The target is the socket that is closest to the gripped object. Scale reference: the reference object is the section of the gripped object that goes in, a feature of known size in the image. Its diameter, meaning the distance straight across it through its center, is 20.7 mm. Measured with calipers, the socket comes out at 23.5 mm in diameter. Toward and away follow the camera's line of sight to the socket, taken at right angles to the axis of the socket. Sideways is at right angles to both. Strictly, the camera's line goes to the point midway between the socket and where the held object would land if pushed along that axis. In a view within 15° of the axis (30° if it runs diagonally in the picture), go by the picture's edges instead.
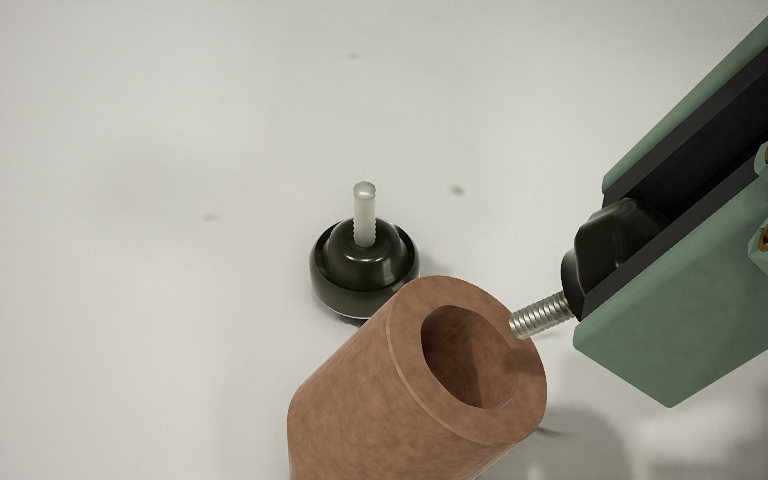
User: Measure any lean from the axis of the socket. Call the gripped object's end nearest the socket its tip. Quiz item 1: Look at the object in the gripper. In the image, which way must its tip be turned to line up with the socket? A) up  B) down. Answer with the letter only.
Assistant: B
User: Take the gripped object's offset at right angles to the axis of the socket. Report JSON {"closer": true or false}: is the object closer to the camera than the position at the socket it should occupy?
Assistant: {"closer": false}
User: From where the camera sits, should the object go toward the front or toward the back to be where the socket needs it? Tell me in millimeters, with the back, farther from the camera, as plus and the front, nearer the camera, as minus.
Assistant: -2.2 mm
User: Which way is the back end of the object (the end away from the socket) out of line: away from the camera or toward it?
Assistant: Away from the camera
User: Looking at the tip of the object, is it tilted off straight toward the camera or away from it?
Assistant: Toward
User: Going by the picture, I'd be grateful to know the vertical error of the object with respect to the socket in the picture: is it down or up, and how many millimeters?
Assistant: Down, 1.6 mm
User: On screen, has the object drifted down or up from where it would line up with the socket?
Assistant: Down
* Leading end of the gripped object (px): (518, 325)
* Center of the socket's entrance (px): (470, 356)
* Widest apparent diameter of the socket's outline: 119 px
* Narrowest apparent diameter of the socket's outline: 77 px
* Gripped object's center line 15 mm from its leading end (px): (580, 298)
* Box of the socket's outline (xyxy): [420, 305, 518, 409]
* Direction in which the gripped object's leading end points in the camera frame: [-0.72, 0.38, 0.58]
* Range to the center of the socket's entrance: 30.2 cm
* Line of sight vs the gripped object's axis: 58°
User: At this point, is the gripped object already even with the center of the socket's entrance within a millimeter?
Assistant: No
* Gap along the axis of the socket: 12.6 mm
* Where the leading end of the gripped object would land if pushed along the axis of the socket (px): (481, 358)
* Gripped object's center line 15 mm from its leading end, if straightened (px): (566, 285)
